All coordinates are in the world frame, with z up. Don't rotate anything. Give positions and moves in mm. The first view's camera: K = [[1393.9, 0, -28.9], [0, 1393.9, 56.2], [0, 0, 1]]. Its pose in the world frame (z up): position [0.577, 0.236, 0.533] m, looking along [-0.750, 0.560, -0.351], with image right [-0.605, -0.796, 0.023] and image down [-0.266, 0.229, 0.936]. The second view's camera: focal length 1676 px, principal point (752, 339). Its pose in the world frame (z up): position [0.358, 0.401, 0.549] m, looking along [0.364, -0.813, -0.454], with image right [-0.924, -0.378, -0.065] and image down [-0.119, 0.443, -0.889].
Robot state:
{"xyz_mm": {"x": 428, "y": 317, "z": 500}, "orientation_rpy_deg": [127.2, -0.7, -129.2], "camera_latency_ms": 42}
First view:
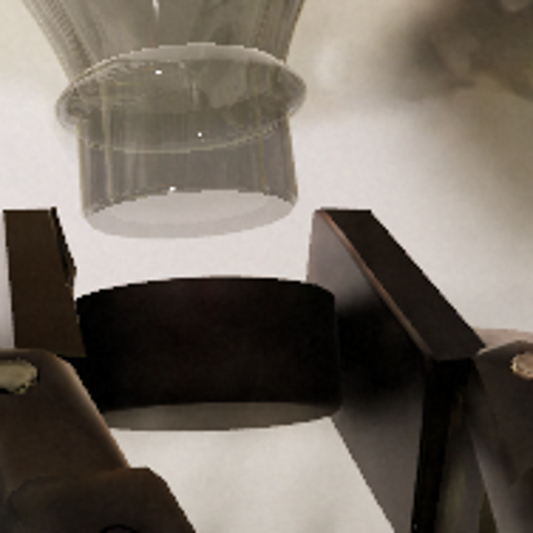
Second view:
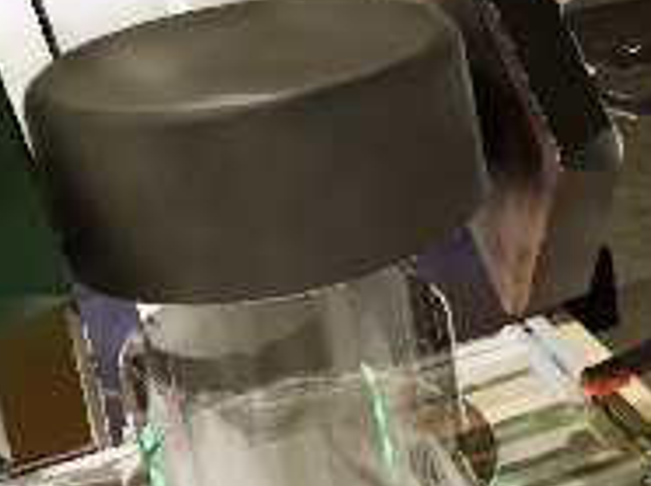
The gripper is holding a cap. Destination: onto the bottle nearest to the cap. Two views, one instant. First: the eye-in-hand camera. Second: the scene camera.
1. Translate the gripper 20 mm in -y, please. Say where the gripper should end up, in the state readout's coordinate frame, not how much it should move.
{"x": 428, "y": 297, "z": 500}
